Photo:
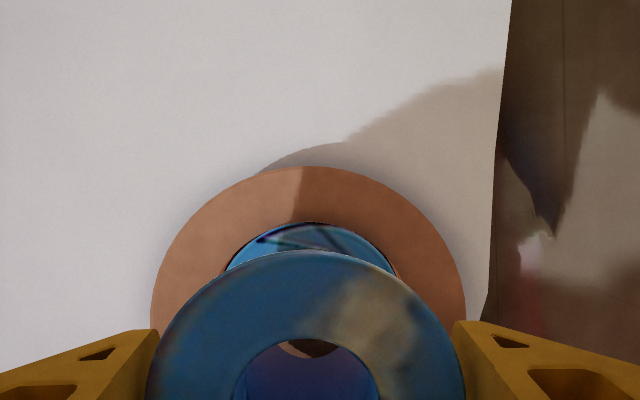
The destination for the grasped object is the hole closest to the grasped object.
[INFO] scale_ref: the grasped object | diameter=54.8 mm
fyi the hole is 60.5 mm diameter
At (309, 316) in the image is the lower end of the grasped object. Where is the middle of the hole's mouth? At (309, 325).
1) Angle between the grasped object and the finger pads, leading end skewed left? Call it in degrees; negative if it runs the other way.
0
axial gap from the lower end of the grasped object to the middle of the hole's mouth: 1.9 mm
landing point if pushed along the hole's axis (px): (309, 314)
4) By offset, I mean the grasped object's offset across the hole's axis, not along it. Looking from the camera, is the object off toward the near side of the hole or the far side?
Near side
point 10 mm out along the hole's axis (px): (308, 337)
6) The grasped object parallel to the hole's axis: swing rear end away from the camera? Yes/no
yes
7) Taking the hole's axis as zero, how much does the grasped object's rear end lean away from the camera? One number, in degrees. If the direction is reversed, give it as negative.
-2
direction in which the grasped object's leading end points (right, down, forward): [-0.01, -0.03, 1.00]
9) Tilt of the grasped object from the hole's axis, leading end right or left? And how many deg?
0°
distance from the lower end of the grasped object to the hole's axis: 3.3 mm
